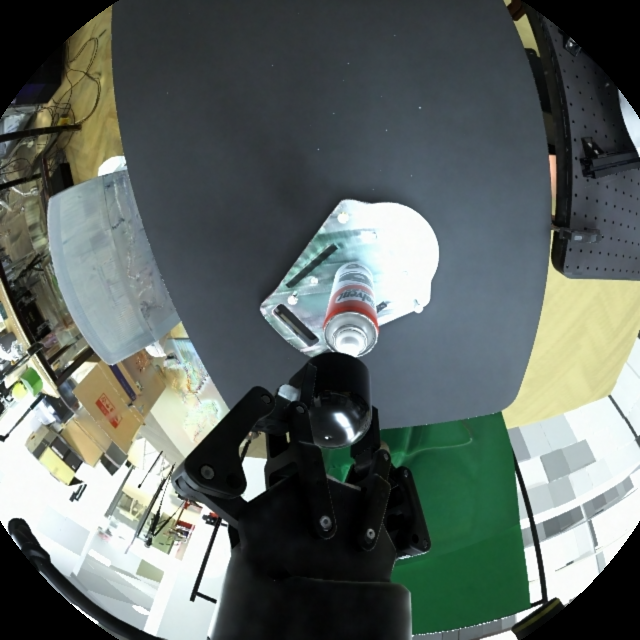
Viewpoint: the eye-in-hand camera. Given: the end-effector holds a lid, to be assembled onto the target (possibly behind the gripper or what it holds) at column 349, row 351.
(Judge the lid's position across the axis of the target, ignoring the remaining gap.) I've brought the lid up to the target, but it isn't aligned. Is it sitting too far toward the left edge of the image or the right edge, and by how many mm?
The left edge, 8 mm
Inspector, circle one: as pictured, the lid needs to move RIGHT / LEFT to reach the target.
Right
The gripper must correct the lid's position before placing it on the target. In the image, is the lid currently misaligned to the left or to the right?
To the left
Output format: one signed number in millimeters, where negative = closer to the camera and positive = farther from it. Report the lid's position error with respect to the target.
2
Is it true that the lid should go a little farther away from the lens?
No
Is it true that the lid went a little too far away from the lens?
Yes
